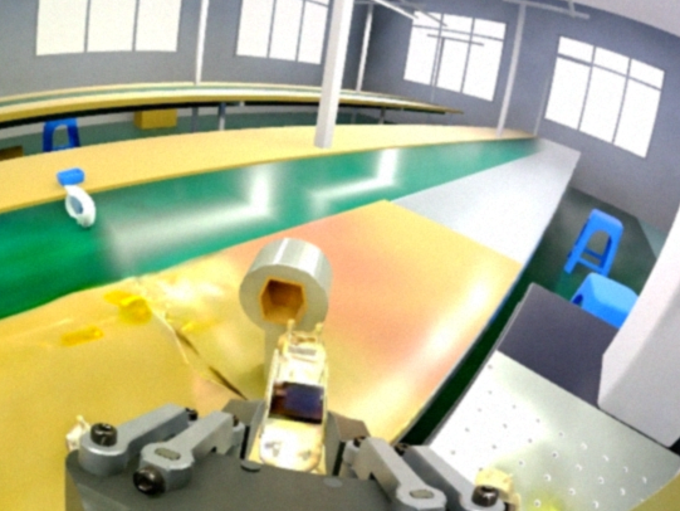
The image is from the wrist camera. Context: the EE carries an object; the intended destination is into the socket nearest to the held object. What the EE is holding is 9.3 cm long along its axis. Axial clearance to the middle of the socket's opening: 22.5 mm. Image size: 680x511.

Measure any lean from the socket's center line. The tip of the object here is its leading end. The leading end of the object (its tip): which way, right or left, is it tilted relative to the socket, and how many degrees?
Left, 6°
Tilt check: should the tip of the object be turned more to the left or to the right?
right
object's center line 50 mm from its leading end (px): (296, 398)
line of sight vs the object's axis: 43 degrees
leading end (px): (303, 332)
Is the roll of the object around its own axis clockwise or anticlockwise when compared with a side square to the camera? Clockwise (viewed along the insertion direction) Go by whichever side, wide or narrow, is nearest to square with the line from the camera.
clockwise
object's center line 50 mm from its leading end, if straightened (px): (286, 395)
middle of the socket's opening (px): (282, 303)
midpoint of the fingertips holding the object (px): (295, 410)
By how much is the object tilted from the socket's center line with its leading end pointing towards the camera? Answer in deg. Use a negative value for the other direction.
0
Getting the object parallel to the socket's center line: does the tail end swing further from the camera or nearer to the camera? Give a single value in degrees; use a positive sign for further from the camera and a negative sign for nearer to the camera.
0
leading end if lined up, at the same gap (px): (274, 324)
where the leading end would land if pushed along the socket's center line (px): (308, 310)
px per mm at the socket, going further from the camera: 1.2
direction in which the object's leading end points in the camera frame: [0.09, -0.44, 0.89]
